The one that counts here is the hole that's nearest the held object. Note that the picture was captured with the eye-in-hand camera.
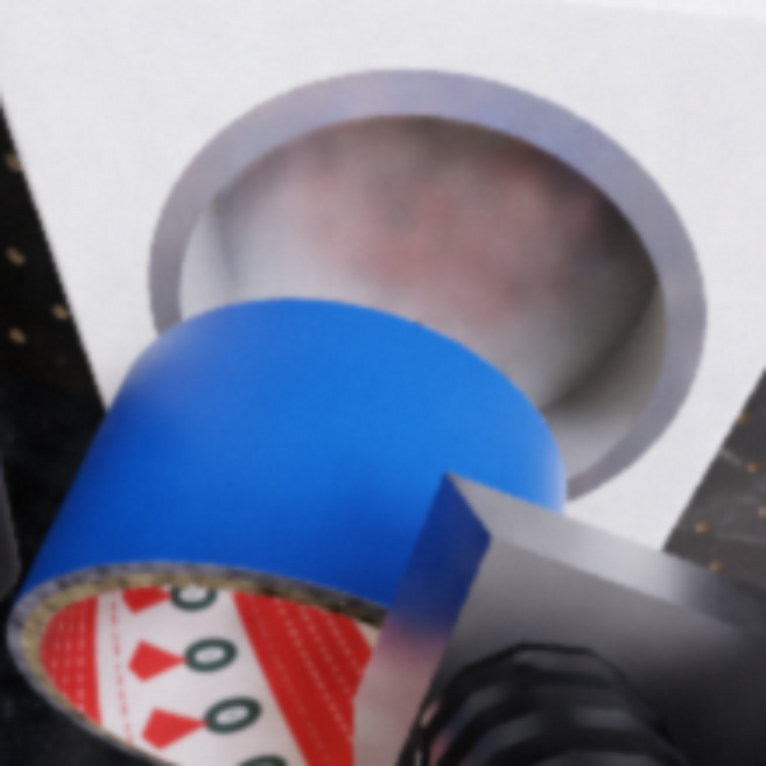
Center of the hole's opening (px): [412, 359]
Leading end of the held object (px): [335, 486]
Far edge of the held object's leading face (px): [313, 599]
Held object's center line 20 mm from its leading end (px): [312, 574]
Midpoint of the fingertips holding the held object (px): [494, 673]
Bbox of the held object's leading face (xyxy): [115, 296, 564, 608]
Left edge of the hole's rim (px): [180, 303]
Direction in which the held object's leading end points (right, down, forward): [0.19, -0.83, 0.53]
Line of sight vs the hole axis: 42 deg
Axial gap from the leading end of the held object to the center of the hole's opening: 17.3 mm
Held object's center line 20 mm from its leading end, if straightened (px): [312, 574]
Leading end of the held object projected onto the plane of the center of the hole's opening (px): [352, 419]

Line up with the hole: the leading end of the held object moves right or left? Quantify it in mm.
8.4 mm right

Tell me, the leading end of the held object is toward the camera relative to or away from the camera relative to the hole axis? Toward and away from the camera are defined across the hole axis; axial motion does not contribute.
Away

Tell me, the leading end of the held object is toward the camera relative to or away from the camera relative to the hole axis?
Away

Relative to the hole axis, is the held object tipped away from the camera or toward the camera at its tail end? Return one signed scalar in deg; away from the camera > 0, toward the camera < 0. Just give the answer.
-1
